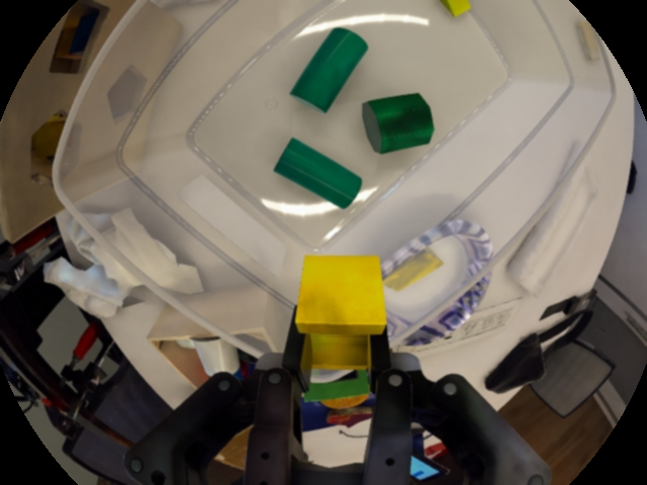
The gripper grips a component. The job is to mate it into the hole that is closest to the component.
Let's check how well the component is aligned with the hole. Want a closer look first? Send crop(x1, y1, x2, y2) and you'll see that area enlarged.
crop(300, 260, 440, 400)
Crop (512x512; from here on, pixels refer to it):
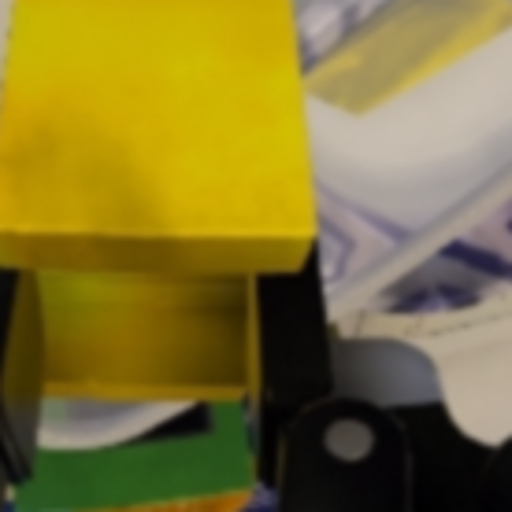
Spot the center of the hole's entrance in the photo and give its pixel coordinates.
(135, 375)
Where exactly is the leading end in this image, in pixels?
(143, 310)
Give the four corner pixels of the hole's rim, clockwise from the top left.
(62, 320), (191, 304), (209, 428), (76, 445)
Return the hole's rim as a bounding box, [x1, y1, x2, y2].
[62, 304, 209, 445]
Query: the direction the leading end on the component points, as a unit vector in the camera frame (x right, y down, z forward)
[0.04, 0.71, 0.71]
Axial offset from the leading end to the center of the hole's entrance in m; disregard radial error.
Unclear from nearly end-on: about 0.0650 to 0.0870 m. A side view would help.
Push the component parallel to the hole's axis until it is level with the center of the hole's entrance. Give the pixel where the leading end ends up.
(137, 357)
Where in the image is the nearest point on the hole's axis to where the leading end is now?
(139, 338)
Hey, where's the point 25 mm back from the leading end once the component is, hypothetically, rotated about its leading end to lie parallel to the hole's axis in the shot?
(147, 281)
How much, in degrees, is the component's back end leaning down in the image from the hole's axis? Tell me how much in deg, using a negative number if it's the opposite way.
-12
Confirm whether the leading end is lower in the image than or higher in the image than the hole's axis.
Higher
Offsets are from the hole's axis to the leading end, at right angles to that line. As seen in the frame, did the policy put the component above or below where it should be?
Above
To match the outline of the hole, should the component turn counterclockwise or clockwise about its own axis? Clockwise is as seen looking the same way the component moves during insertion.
Counterclockwise
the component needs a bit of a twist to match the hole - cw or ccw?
ccw
